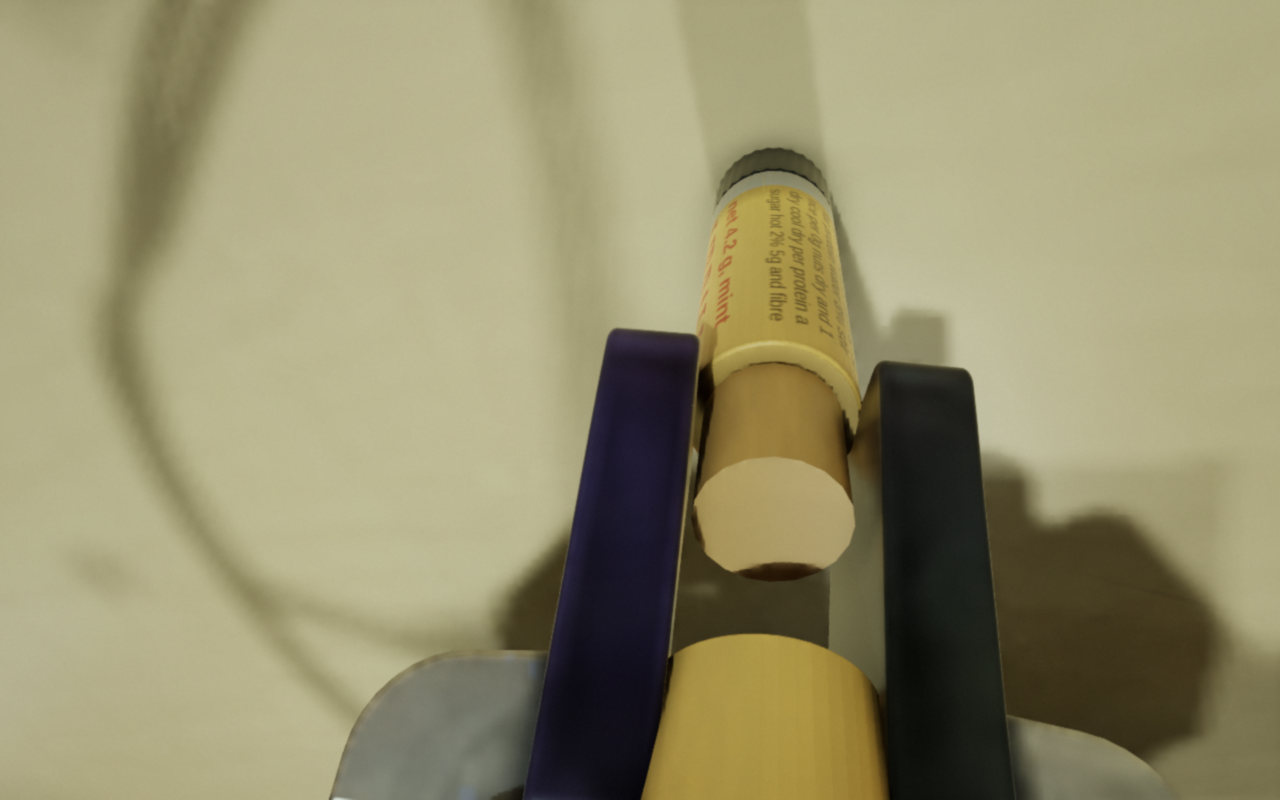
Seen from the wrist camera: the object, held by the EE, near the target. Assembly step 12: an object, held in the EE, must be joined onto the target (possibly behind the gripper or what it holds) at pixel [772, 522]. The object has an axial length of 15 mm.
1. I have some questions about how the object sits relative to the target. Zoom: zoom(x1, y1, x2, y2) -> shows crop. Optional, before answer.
zoom(380, 180, 1000, 800)
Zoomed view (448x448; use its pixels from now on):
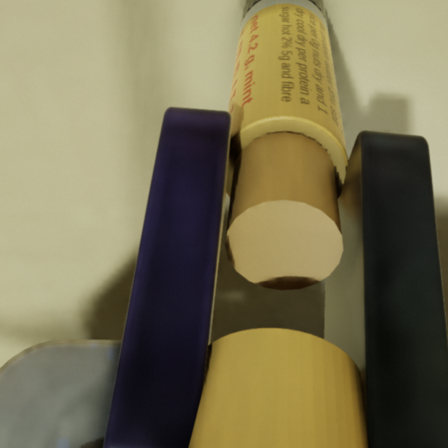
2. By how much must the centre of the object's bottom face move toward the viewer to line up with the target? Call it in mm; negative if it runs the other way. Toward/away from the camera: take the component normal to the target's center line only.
6.5
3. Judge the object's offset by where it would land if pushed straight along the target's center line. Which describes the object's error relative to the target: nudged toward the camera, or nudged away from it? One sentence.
It's nudged away from the camera.
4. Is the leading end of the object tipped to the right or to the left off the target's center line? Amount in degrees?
0°
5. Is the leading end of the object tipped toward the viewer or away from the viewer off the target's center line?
Toward
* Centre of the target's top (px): (283, 247)
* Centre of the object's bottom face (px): (275, 380)
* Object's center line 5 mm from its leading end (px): (274, 431)
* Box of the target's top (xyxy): [225, 200, 341, 289]
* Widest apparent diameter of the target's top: 117 px
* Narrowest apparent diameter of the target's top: 88 px
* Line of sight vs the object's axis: 54°
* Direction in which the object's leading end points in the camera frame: [0.13, -0.58, 0.80]
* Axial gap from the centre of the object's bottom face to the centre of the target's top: 11.0 mm
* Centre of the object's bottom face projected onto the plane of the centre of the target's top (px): (276, 294)
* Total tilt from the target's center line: 3°
